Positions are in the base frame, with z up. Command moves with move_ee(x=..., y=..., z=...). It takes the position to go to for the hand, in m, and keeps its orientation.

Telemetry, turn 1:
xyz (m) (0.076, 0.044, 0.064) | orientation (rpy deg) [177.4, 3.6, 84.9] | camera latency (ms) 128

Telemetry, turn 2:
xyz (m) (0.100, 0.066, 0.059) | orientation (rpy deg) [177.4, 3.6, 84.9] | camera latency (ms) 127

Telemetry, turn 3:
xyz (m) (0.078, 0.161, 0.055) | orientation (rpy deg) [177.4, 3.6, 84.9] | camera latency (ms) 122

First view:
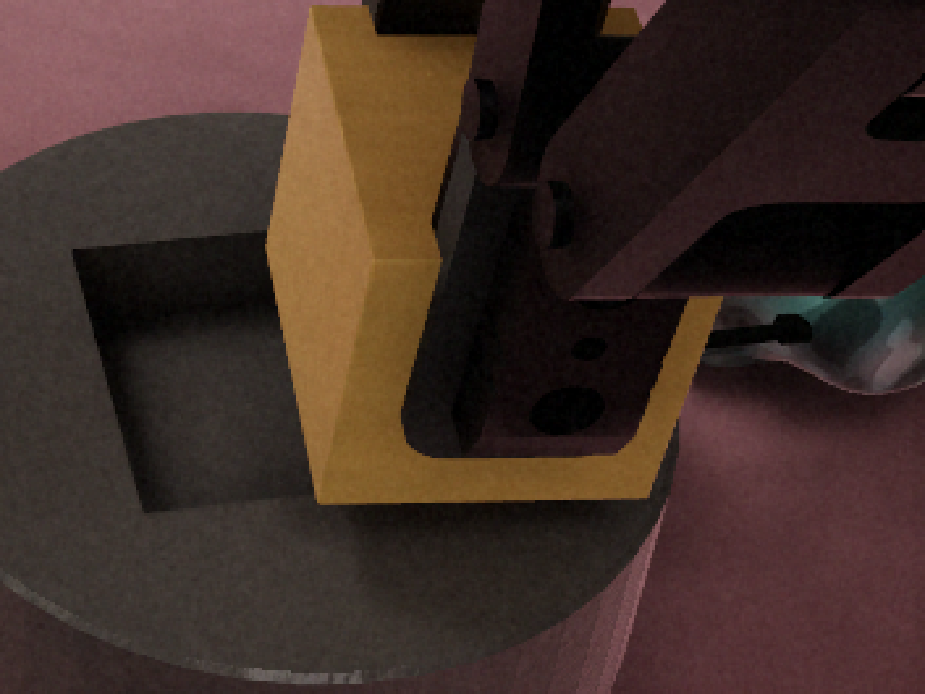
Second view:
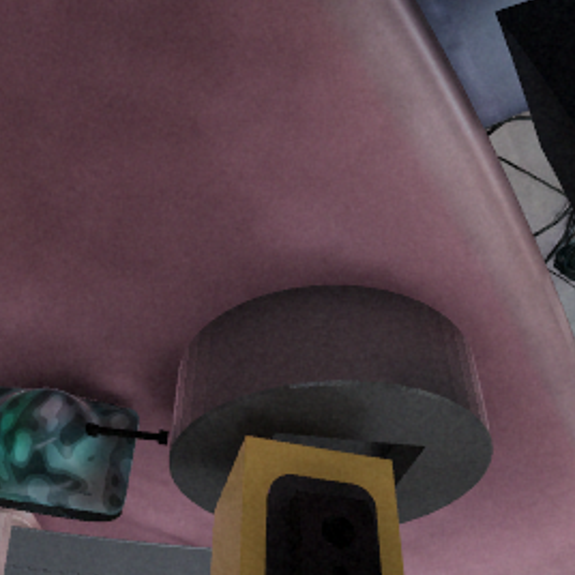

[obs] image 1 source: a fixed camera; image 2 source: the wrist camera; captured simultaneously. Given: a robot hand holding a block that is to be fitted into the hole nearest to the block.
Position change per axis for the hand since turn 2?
(-0.022, 0.095, -0.004)
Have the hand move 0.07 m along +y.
move_ee(x=0.078, y=0.231, z=0.055)
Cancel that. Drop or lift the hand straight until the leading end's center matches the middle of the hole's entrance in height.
move_ee(x=0.078, y=0.161, z=0.044)
